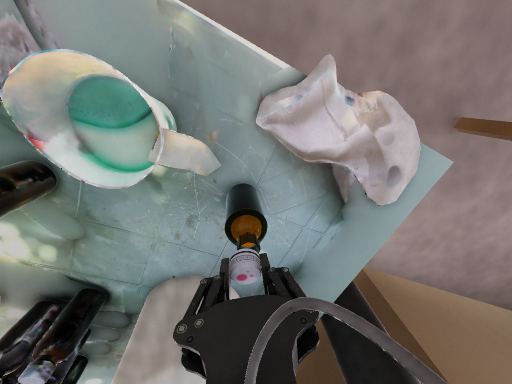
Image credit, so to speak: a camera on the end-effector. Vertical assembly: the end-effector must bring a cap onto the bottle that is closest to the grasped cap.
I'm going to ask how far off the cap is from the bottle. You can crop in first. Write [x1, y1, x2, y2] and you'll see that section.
[180, 210, 280, 310]
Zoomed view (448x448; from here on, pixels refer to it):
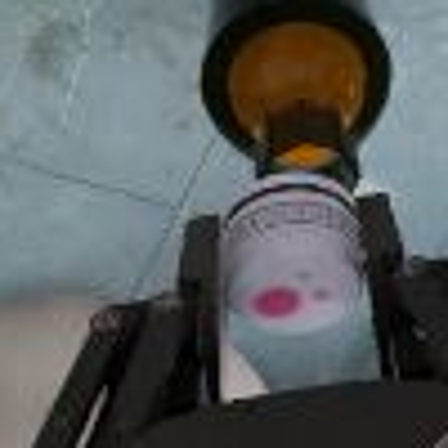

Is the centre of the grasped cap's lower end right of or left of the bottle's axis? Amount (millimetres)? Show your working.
Leading end at [289, 218], bottle at [308, 181]
Gap along the axis ≈ 7.0 mm
Pushed straight on, it lands at [288, 196]
Its miss has a component of 21.5 px left
Scale that way ≈ 4.48 px/mm
Offset = 21.5 / 4.48 = 4.8 mm
=> 4.8 mm left

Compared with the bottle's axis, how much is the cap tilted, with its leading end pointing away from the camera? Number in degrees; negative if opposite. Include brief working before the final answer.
Leading end at [289, 218]
10 mm back along its center line: [292, 258]
If it were straight, that would be at [292, 254]
The difference has a component of 4.1 px away from the camera
At about 3.53 px/mm, that's 4.1 / 3.53 = 1.2 mm
Its back end leans asin(1.2 / 10) = 7° that way, so its leading end points towards the camera
=> -7

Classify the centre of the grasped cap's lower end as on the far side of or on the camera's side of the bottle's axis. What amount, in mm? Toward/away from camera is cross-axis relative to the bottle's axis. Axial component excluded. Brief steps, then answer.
Leading end at [289, 218], bottle at [308, 181]
Gap along the axis ≈ 7.0 mm
Pushed straight on, it lands at [288, 196]
Its miss has a component of 12.4 px away from the camera
Scale that way ≈ 3.42 px/mm
Offset = 12.4 / 3.42 = 3.6 mm
=> 3.6 mm to the far side
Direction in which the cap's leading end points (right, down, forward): [-0.11, -0.54, 0.84]
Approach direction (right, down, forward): [-0.11, -0.43, 0.89]
